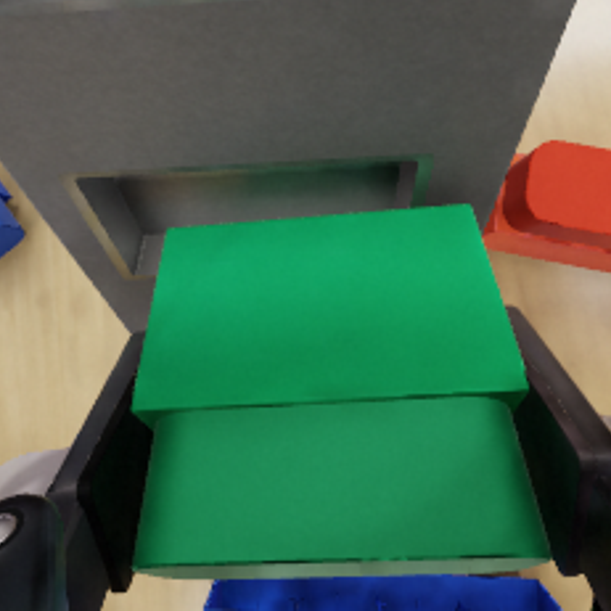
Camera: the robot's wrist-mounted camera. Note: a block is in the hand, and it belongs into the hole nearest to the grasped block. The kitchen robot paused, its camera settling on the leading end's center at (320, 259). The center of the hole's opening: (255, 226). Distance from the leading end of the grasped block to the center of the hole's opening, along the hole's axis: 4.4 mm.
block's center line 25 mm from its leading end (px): (326, 363)
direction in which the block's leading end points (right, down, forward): [-0.01, -0.78, 0.63]
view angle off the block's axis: 54°
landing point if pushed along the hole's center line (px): (319, 244)
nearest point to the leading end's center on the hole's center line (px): (254, 242)
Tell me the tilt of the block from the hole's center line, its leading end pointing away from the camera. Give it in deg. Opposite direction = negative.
+1
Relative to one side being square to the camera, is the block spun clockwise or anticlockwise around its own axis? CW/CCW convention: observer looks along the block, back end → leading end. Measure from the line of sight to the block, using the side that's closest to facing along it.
anticlockwise
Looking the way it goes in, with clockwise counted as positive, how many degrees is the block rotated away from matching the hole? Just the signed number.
-3
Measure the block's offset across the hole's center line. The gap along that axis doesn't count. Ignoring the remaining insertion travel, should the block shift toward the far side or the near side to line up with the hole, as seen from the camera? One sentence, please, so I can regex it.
It should shift toward the near side.
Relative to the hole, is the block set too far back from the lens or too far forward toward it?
Too far back from the lens, 6.7 mm.
